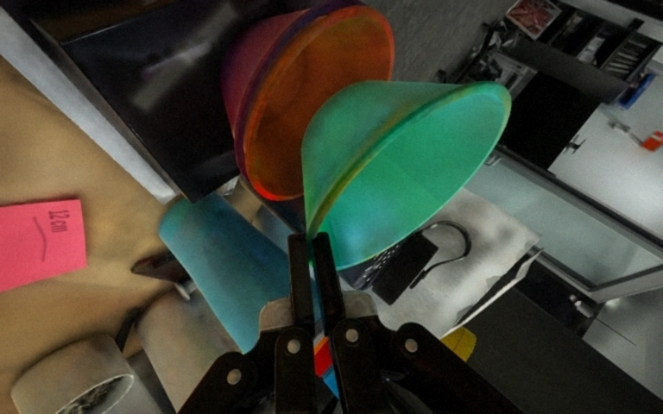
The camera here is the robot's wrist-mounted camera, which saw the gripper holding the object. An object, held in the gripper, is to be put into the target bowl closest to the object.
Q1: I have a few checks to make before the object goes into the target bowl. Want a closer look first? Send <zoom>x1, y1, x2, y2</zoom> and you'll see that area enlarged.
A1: <zoom>170, 0, 520, 350</zoom>
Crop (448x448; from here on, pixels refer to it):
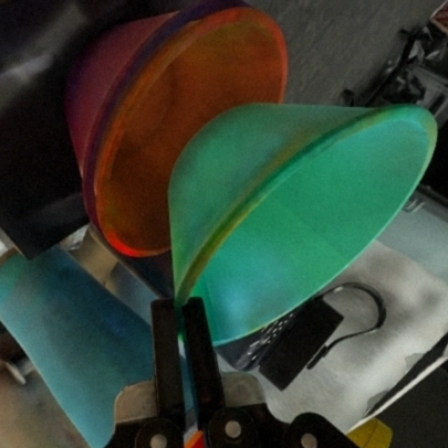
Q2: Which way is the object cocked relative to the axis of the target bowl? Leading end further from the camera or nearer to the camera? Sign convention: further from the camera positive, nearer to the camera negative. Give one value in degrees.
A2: 11
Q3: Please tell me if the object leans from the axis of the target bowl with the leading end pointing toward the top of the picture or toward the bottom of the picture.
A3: Up
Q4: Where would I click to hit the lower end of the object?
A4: (227, 167)
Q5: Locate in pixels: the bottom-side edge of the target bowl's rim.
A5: (141, 250)
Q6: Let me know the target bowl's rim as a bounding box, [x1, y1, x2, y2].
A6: [108, 21, 281, 249]
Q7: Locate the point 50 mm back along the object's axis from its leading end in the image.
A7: (297, 241)
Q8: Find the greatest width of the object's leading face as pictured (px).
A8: 142 px
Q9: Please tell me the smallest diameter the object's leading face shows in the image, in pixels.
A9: 84 px
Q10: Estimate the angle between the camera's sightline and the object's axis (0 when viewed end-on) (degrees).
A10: 54°
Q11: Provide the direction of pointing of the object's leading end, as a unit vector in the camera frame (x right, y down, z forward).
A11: [-0.54, -0.71, 0.45]
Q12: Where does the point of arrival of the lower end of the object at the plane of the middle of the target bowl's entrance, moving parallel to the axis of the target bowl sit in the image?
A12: (206, 152)
